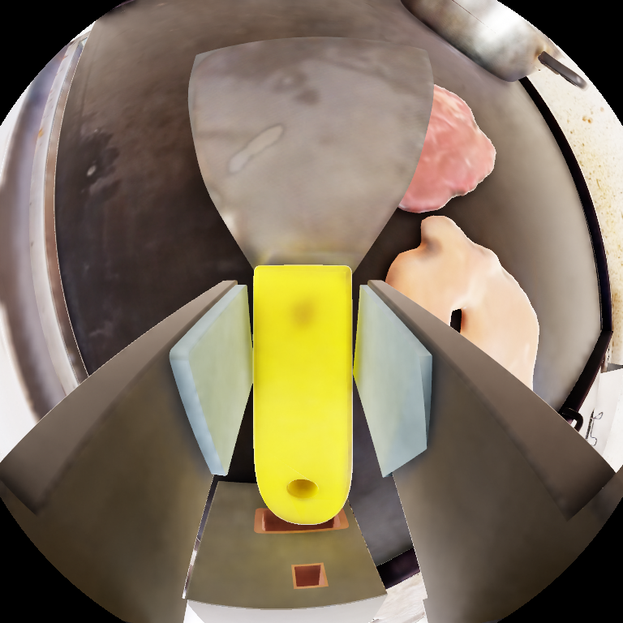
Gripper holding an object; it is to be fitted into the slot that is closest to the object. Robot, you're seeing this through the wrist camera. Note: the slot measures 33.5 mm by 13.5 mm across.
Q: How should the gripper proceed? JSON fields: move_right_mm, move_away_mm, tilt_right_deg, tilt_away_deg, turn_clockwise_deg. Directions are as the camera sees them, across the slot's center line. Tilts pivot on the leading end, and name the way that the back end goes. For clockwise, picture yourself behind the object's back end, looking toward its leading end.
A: {"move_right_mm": -1.7, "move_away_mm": 0.9, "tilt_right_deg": 1, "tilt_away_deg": 7, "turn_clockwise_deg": -10}
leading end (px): (304, 515)
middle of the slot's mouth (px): (300, 519)
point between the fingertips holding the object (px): (302, 332)
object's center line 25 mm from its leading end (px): (304, 478)
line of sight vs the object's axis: 36°
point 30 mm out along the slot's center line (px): (301, 470)
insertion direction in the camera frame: [-0.02, 1.00, 0.01]
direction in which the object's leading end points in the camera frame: [-0.01, 0.99, 0.13]
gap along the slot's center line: 4 mm
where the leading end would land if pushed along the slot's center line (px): (304, 521)
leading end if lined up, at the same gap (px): (300, 513)
